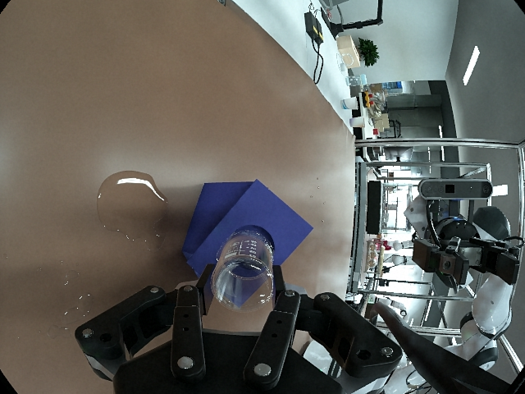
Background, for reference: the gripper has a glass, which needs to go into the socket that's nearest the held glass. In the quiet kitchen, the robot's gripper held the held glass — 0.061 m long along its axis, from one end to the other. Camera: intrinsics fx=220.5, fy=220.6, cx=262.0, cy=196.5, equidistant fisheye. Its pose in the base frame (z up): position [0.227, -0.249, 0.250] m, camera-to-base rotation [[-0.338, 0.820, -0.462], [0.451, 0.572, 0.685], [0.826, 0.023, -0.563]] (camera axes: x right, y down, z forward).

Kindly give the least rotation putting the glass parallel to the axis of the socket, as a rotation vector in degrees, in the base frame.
[6, -1, -6]

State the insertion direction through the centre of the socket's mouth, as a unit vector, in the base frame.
[-0.47, 0.72, -0.51]

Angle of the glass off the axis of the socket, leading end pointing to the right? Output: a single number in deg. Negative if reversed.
-4

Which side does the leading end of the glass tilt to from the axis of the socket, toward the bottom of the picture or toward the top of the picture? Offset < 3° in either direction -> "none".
up

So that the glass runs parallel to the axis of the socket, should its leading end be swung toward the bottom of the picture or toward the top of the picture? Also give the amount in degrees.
down, 8°
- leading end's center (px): (244, 255)
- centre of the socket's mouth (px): (249, 247)
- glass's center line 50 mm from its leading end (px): (240, 281)
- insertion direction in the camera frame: [0.06, 0.02, 1.00]
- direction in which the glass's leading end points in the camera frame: [-0.01, -0.12, 0.99]

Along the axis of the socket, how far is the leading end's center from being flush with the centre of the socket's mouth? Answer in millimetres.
Can't tell exactly when looking along the axis: roughly 30 to 54 mm. A side view would help.
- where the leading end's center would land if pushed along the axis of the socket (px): (249, 247)
